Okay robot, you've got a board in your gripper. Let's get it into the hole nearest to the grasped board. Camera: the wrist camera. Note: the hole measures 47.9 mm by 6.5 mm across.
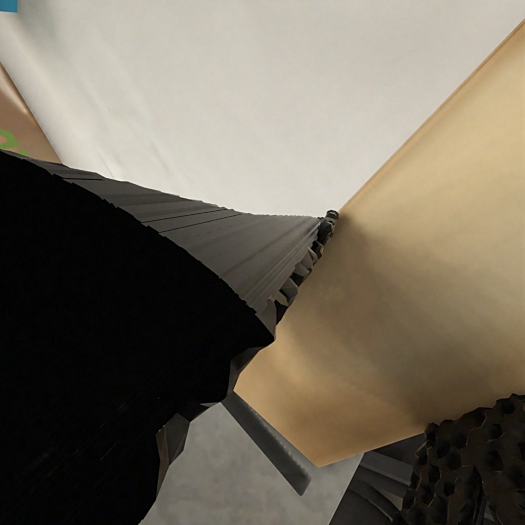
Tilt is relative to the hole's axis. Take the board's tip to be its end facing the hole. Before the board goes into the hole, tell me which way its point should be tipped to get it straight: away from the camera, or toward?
Away
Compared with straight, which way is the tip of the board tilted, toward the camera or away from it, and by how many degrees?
Toward the camera, 10°
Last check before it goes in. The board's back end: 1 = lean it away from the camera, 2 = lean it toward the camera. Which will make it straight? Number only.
2
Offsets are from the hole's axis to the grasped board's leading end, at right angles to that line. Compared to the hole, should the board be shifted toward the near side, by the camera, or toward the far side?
Toward the far side, 1 mm.
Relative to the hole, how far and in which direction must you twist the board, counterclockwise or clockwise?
Twist it 7° clockwise.
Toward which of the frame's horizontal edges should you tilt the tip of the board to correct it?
Toward the top edge
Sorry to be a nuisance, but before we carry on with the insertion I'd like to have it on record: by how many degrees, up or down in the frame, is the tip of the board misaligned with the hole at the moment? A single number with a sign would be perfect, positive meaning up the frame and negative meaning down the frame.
-11°
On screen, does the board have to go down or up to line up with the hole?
Down
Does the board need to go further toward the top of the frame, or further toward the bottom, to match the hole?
Further toward the bottom
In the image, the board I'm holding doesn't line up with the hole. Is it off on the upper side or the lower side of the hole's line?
upper
